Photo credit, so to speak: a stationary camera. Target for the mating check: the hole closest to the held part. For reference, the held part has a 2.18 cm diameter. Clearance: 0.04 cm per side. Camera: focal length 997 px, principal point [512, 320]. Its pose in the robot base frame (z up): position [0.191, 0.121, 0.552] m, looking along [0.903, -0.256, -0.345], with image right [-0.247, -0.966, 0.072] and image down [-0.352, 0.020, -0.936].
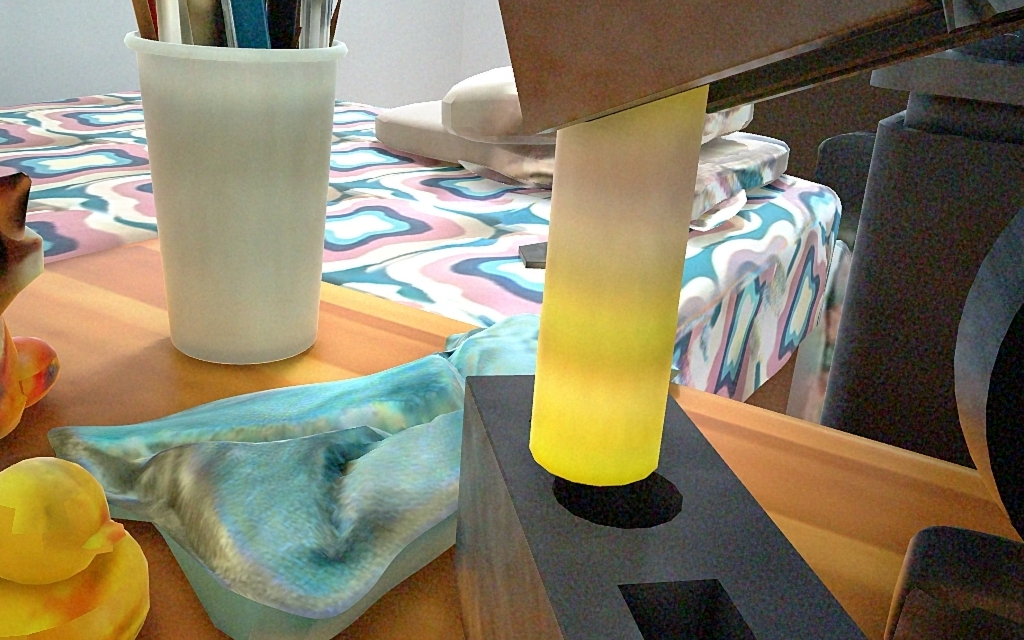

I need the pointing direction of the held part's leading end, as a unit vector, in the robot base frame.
[0.03, -0.01, -1.00]
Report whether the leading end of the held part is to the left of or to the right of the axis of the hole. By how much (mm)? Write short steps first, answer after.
Leading end at [593, 453], hole at [617, 493]
Gap along the axis ≈ 7.9 mm
Pushed straight in, it lands at [589, 493]
Its miss has a component of 27.8 px to the left
Scale that way ≈ 5.78 px/mm
Offset = 27.8 / 5.78 = 4.8 mm
=> Left, 4.8 mm
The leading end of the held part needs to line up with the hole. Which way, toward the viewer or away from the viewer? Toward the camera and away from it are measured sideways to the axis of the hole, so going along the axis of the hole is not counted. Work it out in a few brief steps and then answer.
Leading end at [593, 453], hole at [617, 493]
Gap along the axis ≈ 7.9 mm
Pushed straight in, it lands at [589, 493]
Its miss has a component of 4.3 px toward the viewer
Scale that way ≈ 2.86 px/mm
Offset = 4.3 / 2.86 = 1.5 mm
=> Away
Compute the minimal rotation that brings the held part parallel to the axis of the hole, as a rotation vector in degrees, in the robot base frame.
[1, 2, 0]
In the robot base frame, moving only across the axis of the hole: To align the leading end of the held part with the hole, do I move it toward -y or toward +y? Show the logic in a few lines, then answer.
Move to the right ≈ 4.8 mm, along [-0.38, -0.92, 0.00]
Move away from the viewer ≈ 1.5 mm, along [0.92, -0.38, 0.00]
y: 4.8 × -0.92 + 1.5 × -0.38 = -5.0 mm
=> -y
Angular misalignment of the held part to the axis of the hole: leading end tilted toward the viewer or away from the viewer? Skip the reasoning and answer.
Away
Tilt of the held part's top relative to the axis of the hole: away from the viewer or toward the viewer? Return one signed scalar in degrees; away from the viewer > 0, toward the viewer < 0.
-2
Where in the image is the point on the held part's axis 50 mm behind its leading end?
[626, 165]
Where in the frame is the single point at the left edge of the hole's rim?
[551, 484]
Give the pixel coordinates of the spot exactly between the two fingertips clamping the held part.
[630, 49]
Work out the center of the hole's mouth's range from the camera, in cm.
17.8 cm
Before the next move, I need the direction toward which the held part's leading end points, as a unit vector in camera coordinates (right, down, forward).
[-0.07, 0.93, 0.37]
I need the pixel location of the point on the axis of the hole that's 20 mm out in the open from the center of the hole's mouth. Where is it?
[630, 388]
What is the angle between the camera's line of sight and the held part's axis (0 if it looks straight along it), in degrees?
61°
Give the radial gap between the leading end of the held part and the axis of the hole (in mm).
5.0 mm
